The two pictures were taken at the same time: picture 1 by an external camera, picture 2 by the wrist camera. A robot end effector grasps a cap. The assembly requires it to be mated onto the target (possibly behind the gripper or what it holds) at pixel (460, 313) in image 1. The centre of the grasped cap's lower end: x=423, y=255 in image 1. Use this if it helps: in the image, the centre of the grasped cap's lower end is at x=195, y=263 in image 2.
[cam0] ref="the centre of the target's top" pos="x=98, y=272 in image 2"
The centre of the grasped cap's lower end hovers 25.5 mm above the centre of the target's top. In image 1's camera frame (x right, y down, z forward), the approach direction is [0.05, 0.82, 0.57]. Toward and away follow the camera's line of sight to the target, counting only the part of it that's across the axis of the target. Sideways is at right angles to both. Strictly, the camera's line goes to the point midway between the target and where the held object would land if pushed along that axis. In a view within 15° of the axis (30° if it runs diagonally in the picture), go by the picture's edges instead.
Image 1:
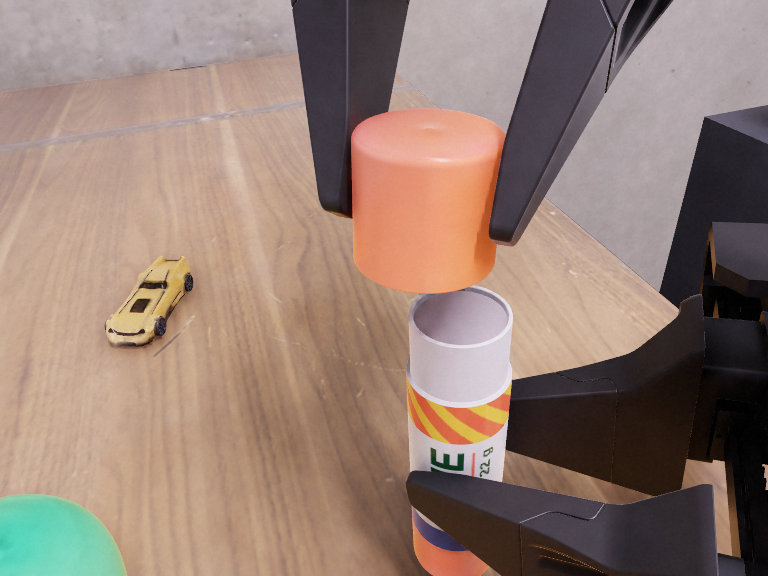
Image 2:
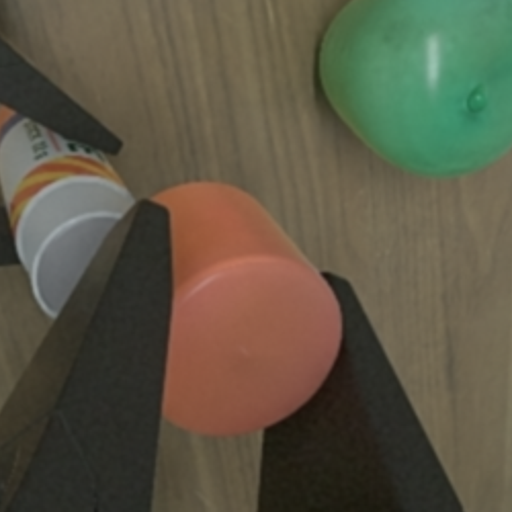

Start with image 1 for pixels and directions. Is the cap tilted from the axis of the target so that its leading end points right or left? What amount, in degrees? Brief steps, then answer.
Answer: Leading end at x=423, y=255
20 mm back along its center line: x=428, y=156
If it were straight, that would be at x=422, y=158
The difference has a component of 5.9 px right
At about 5.7 px/mm, that's 5.9 / 5.7 = 1.0 mm
Its tail end leans asin(1.0 / 20) = 3° that way, so its leading end points left
So: left, 3 deg
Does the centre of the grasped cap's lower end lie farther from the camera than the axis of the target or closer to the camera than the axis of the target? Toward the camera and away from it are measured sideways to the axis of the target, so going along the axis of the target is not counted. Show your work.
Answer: Image 1: leading end at x=423, y=255, target at x=460, y=313
Image 2: leading end at x=195, y=263, target at x=98, y=272
Let g be the gap along the axis, d the offset away from image 1's camera, and s the offset to the right in image 1
s ≈ -7.8 mm
In image 1 it looks 11.0 mm out along the axis: 0.79 g + 0.61 d + 0.02 s = 11.0
In image 2 it looks 14.2 mm across the axis (right is positive): -0.51 d - 0.86 s = 14.2
Solving: g = 25.5 mm, d = -14.7 mm
So: closer
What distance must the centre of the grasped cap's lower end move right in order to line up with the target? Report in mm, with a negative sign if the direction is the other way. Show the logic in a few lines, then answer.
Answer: Leading end at x=423, y=255, target at x=460, y=313
Gap along the axis ≈ 25.5 mm
Pushed straight on, it lands at x=425, y=353
Its miss has a component of 34.3 px left
Scale that way ≈ 4.41 px/mm
Offset = 34.3 / 4.41 = 7.8 mm
So: 7.8
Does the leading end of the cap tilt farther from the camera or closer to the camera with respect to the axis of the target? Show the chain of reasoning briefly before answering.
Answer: Leading end at x=423, y=255
20 mm back along its center line: x=428, y=156
If it were straight, that would be at x=422, y=158
The difference has a component of 1.6 px farther from the camera
At about 2.29 px/mm, that's 1.6 / 2.29 = 0.7 mm
Its tail end leans asin(0.7 / 20) = 2° that way, so its leading end points closer to the camera
So: closer
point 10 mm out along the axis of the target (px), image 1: x=461, y=278
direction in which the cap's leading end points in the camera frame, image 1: [0.00, 0.84, 0.55]
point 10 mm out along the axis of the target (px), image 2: x=109, y=298
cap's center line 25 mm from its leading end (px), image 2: x=248, y=355
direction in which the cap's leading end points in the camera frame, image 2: [-0.28, -0.39, 0.88]
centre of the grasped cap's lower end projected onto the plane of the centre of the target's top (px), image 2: x=151, y=204
